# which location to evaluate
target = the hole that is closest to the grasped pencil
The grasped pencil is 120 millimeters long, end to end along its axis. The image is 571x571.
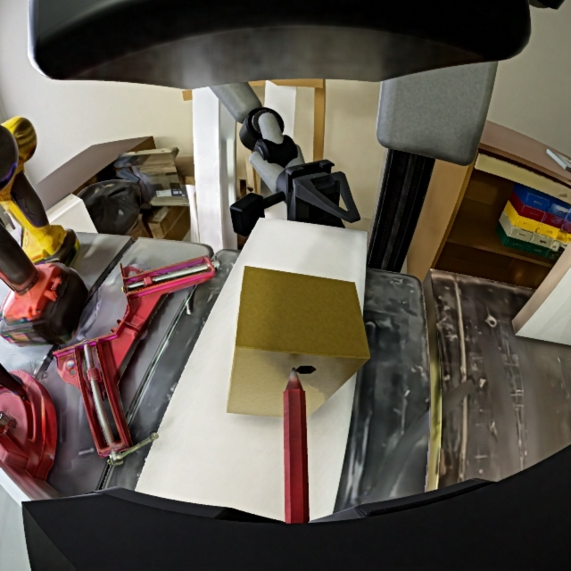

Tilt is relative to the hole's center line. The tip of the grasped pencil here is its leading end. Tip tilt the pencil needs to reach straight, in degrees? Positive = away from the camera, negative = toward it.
+6°
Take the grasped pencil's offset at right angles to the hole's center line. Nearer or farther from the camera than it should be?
nearer
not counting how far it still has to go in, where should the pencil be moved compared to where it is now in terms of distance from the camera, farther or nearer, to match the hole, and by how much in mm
farther, 6.3 mm
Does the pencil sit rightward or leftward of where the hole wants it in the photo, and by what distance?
Leftward, 4.9 mm
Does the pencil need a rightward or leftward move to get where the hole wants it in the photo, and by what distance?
Rightward, 4.9 mm
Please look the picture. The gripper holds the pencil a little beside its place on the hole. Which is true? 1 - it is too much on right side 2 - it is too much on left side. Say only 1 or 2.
2
